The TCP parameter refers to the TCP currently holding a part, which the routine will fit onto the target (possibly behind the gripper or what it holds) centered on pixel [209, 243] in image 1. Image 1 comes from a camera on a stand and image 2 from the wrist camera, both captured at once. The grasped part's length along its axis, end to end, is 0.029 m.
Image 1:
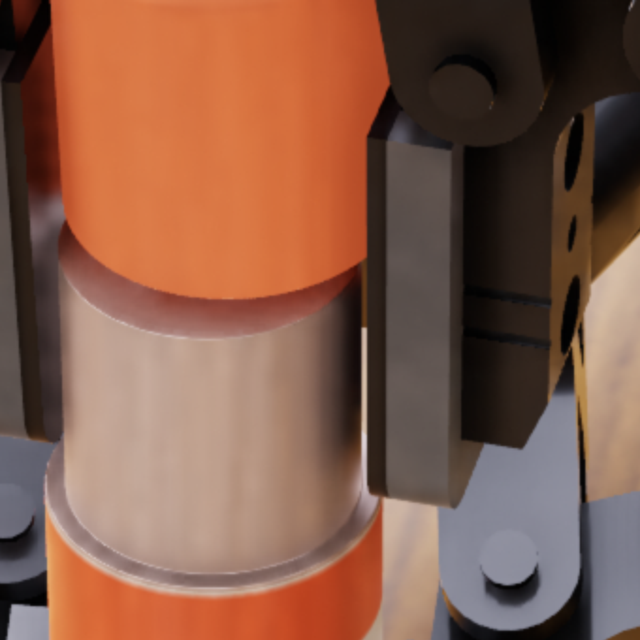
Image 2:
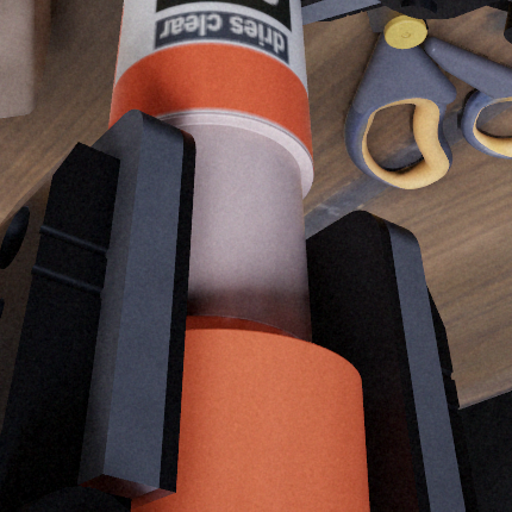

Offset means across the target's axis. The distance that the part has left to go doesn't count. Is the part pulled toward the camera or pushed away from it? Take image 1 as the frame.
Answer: pushed
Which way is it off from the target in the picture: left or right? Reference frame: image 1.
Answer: Right
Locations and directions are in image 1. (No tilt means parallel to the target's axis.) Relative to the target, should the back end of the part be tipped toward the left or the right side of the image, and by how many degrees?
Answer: Toward the right side, 1.6 degrees
